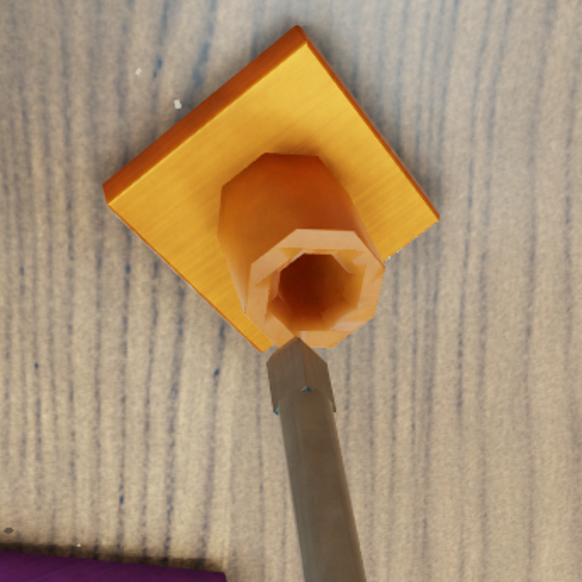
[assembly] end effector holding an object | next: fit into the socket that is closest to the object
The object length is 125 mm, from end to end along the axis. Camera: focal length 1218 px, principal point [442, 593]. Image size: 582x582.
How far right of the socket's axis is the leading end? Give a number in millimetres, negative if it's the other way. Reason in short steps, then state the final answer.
Leading end at [294, 353], socket at [315, 291]
Gap along the axis ≈ 15.7 mm
Pushed straight in, it lands at [275, 304]
Its miss has a component of 41.5 px left
Scale that way ≈ 5.31 px/mm
Offset = 41.5 / 5.31 = 7.8 mm
Answer: -7.8
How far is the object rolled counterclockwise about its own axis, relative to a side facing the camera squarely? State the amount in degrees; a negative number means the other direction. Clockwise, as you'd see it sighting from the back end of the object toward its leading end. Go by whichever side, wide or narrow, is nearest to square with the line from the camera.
+34
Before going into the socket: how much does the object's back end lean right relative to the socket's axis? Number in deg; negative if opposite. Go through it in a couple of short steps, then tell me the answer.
Leading end at [294, 353]
50 mm back along its center line: [330, 556]
If it were straight, that would be at [368, 546]
The difference has a component of 39.6 px left
At about 6.49 px/mm, that's 39.6 / 6.49 = 6.1 mm
Its back end leans asin(6.1 / 50) = 7° that way, so its leading end points right
Answer: -7
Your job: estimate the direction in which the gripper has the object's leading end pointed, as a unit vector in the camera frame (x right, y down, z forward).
[-0.19, -0.75, 0.63]
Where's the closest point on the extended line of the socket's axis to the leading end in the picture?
[336, 340]
